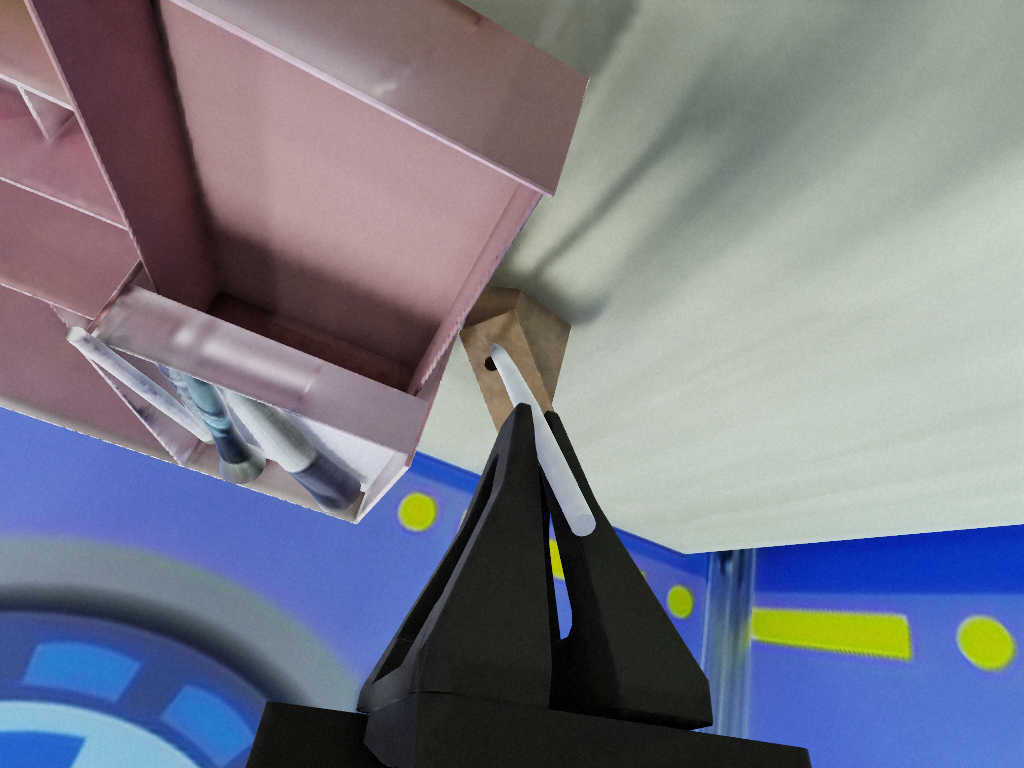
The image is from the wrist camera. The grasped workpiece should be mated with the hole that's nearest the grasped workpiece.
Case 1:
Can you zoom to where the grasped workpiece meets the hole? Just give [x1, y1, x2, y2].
[440, 300, 540, 400]
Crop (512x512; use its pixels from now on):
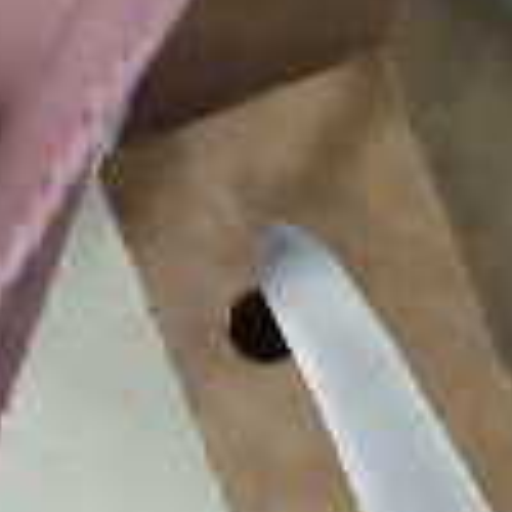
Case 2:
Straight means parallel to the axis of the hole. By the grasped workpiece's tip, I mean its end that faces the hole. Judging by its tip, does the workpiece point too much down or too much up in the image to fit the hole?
up
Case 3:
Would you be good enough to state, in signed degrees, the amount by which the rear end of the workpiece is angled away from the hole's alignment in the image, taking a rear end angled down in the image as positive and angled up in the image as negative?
+17°
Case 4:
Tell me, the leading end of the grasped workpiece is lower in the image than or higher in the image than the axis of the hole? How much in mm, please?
7.2 mm higher
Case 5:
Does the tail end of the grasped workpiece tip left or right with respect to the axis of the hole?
Right
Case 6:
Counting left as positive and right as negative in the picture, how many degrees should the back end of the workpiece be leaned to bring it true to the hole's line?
7°
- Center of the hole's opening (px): (264, 324)
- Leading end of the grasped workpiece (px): (277, 238)
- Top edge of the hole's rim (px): (264, 284)
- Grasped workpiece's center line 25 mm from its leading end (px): (316, 315)
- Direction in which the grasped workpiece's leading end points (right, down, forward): [-0.15, -0.30, 0.94]
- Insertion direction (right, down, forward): [-0.04, 0.00, 1.00]
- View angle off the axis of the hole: 2°
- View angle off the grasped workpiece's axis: 15°
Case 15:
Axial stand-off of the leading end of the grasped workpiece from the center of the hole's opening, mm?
Can't tell exactly from nearly end-on: roughly 0 to 15 mm. A look from the side would settle it.
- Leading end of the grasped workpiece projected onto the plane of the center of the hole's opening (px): (277, 241)
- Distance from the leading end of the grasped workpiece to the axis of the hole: 7.3 mm
